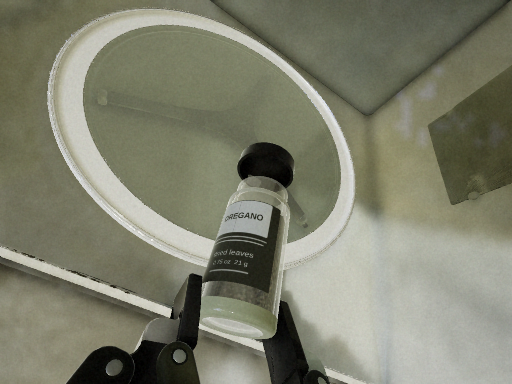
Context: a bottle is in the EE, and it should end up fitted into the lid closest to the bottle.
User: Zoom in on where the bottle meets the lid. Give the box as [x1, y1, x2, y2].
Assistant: [110, 144, 350, 384]
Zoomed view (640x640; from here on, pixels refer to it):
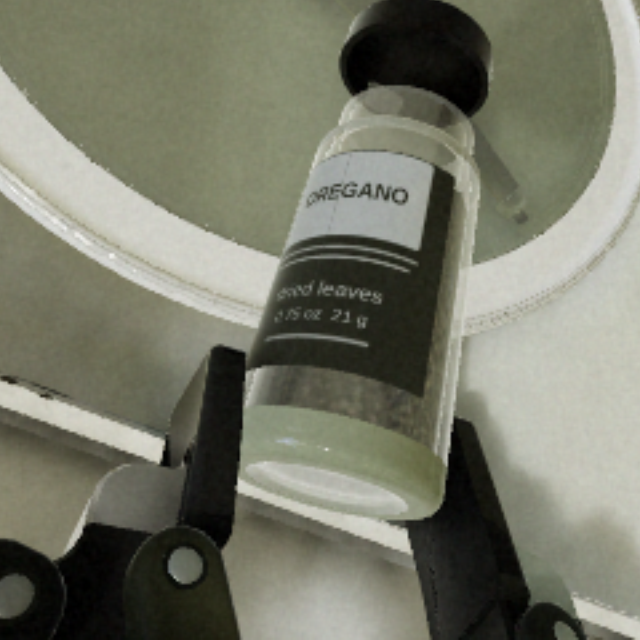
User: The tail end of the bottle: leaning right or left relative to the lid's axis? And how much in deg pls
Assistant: 1.4° right
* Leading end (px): (406, 133)
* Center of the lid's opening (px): (412, 79)
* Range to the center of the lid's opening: 18.9 cm
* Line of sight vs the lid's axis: 47.4°
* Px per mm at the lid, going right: 3.4
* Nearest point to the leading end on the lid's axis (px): (399, 127)
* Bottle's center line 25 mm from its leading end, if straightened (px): (386, 208)
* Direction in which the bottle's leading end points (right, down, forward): [0.19, -0.74, 0.64]
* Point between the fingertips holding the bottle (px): (329, 409)
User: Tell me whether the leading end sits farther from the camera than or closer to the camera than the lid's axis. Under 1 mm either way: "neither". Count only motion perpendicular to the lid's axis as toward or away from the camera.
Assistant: Farther
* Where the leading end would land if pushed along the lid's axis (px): (418, 86)
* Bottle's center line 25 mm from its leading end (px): (389, 207)
